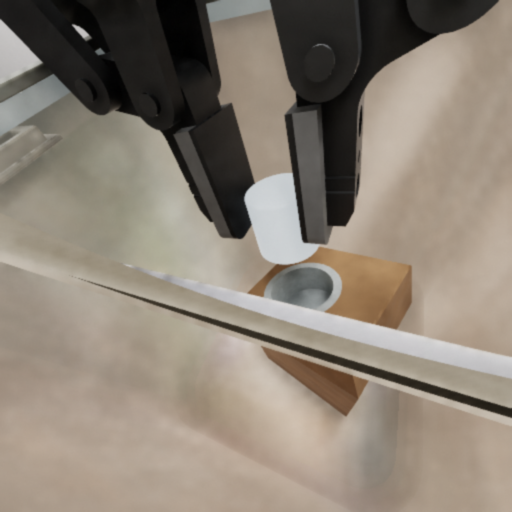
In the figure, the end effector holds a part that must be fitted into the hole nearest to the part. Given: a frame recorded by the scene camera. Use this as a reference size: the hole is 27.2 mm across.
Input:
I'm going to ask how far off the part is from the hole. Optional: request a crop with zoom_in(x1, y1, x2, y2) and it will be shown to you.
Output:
zoom_in(200, 130, 430, 360)
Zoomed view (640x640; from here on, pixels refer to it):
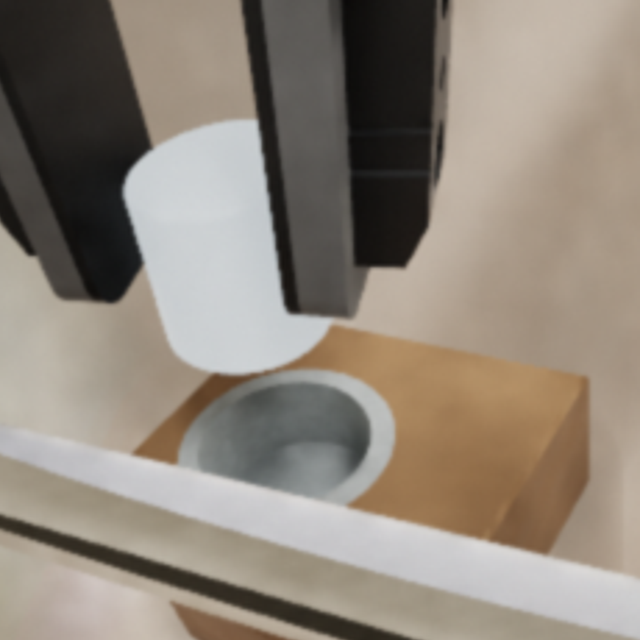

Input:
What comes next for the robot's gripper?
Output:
Tilt the part's tail end 5° left and 7° away from the camera, pivoting on its leading end. Shift the part 1.9 mm towards the camera. Then guide it straight in.
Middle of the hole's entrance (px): [281, 439]
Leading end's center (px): [248, 316]
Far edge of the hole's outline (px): [264, 388]
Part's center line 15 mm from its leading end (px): [229, 226]
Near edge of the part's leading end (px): [265, 371]
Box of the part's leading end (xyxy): [166, 266, 333, 375]
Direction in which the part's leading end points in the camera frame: [0.24, 0.73, 0.64]
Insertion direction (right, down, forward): [0.33, 0.78, 0.54]
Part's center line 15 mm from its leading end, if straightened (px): [217, 223]
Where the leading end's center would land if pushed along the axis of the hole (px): [285, 429]
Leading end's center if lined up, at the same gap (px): [242, 325]
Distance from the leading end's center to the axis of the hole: 2.2 mm
